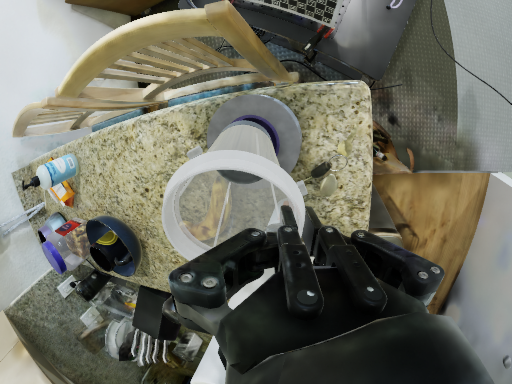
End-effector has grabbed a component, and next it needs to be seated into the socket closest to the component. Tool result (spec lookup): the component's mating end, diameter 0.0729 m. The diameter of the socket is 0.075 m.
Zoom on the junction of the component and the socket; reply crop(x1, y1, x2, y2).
crop(120, 50, 350, 280)
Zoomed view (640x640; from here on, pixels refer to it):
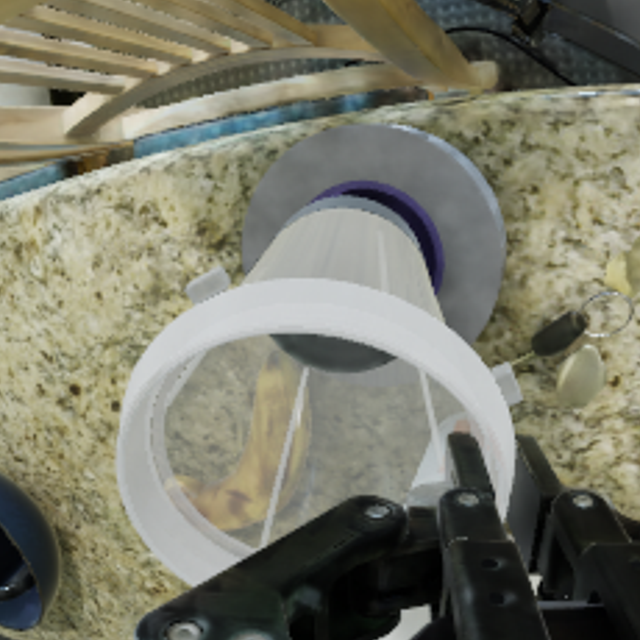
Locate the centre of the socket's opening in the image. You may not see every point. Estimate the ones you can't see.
(364, 260)
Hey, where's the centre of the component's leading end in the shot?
(346, 269)
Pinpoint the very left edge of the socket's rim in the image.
(296, 257)
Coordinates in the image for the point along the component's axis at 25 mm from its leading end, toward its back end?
(343, 290)
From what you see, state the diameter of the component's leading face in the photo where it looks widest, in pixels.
153
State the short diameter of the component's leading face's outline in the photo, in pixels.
141
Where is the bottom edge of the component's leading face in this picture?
(348, 337)
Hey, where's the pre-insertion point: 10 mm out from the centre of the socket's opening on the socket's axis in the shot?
(358, 264)
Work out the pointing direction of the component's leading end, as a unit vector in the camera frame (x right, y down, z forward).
[0.01, -0.53, 0.85]
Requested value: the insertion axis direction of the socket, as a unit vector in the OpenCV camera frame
[0.26, -0.40, 0.88]
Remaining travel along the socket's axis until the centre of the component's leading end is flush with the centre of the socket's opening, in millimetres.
Can't tell exactly at this size: probably 30 to 63 mm. A closer look would help.
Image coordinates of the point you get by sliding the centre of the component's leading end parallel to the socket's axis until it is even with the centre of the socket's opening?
(368, 254)
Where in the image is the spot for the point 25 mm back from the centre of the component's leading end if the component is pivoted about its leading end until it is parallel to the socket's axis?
(328, 282)
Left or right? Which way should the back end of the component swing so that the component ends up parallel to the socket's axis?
Left
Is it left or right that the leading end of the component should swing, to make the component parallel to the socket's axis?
Right
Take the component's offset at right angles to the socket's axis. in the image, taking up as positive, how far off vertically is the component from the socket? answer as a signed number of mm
+3.5 mm
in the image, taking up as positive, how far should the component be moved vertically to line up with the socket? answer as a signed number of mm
-3.5 mm
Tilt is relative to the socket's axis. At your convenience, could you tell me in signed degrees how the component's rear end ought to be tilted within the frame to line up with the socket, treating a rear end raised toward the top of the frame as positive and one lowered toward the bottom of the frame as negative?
+8°
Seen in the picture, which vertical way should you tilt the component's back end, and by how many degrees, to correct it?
Up, 8°
